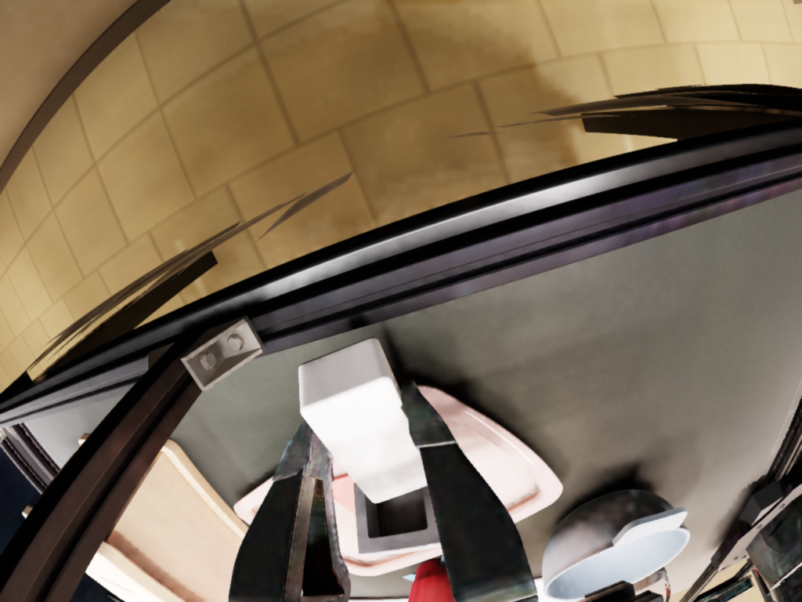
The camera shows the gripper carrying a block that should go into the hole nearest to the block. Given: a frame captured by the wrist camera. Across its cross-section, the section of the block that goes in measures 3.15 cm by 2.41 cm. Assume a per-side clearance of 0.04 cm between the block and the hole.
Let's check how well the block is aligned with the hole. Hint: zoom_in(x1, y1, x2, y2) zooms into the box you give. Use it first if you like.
zoom_in(210, 260, 550, 600)
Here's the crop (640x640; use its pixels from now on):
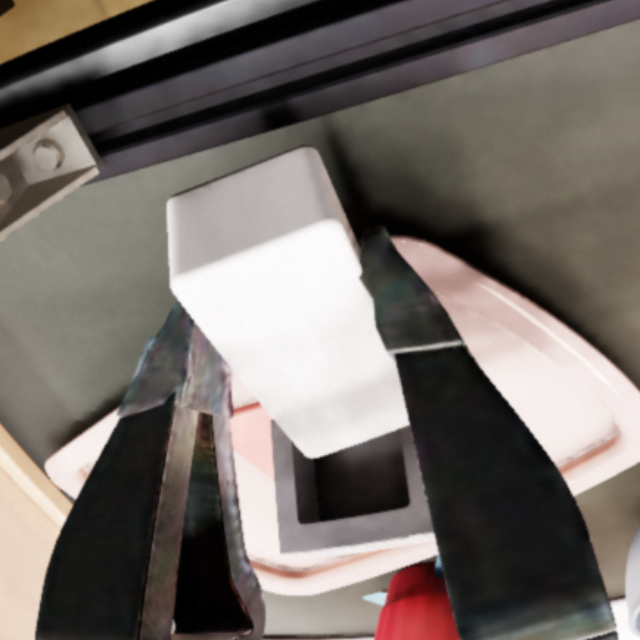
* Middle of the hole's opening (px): (347, 471)
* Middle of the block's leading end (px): (357, 402)
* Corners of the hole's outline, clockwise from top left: (291, 437), (397, 412), (411, 506), (298, 525)
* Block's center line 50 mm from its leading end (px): (286, 284)
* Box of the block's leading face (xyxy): [291, 344, 430, 462]
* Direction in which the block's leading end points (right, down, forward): [0.28, 0.79, 0.54]
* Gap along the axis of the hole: 7.3 mm
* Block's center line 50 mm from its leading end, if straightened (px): (231, 348)
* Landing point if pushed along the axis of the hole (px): (371, 407)

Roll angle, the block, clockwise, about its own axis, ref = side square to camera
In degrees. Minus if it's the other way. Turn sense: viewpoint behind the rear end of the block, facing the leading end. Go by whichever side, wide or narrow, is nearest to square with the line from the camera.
12

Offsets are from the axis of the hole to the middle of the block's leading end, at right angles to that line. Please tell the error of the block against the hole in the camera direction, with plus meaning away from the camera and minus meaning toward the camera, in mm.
-0.8 mm

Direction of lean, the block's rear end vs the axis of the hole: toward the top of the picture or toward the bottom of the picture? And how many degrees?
Up, 18°

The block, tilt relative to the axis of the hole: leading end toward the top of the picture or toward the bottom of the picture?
Down

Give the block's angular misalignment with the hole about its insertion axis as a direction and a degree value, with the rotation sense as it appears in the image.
anticlockwise 14 deg

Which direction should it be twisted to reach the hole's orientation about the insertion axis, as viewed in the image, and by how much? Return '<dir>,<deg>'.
clockwise,14

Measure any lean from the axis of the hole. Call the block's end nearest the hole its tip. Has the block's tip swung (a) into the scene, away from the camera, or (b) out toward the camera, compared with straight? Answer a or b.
a

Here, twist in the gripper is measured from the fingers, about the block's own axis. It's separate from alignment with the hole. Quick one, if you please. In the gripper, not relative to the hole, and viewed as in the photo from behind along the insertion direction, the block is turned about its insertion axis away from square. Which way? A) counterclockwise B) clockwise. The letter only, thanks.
A

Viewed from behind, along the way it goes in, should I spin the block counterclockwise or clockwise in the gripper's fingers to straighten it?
clockwise
